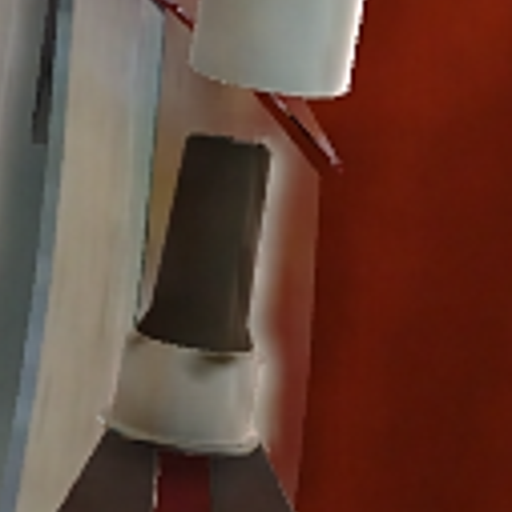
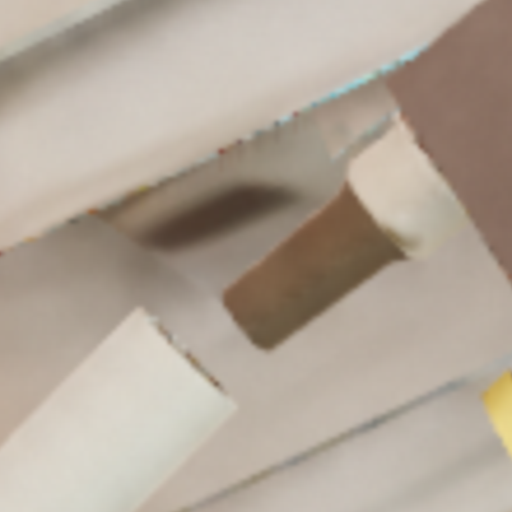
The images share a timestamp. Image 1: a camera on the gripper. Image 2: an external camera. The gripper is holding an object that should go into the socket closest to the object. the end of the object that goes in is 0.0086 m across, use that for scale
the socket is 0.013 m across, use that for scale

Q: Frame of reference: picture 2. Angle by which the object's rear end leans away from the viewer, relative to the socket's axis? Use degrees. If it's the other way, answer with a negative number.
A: -5
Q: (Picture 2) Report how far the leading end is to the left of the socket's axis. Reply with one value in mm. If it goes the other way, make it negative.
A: -1.7
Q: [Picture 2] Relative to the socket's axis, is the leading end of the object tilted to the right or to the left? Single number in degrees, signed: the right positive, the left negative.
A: -7
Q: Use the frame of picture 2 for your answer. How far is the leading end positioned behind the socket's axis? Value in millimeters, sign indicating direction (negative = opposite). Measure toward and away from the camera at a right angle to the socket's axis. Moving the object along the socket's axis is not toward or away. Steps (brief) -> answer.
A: Picture 2: leading end at (242, 324), socket at (188, 357)
Picture 1: leading end at (230, 139), socket at (267, 77)
Let g be the gap along the axis, d the offset away from picture 2's camera, and s the offset to the right in picture 2
s ≈ 1.7 mm
In picture 2 it looks 6.5 mm out along the axis: 1.0 g + 0.06 d = 6.5
In picture 1 it looks -2.5 mm across the axis (right is positive): -0.78 d - 0.62 s = -2.5
Solving: g = 6.4 mm, d = 1.9 mm
Final answer: +1.9
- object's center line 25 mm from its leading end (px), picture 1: (183, 405)
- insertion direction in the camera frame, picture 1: [0.16, -0.98, -0.08]
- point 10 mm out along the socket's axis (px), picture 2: (254, 289)
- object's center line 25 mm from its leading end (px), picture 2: (426, 179)
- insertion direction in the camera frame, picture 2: [-0.70, 0.71, 0.03]
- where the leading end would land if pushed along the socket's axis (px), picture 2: (200, 367)
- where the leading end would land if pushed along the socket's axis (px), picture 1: (241, 73)
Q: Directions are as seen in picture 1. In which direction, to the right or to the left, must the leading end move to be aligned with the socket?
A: right
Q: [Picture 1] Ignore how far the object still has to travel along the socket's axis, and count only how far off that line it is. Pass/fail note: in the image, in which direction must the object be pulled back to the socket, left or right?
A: Right
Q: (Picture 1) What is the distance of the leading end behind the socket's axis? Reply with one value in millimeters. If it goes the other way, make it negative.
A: -0.2
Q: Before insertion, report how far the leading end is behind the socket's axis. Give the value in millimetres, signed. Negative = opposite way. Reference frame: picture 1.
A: -0.2
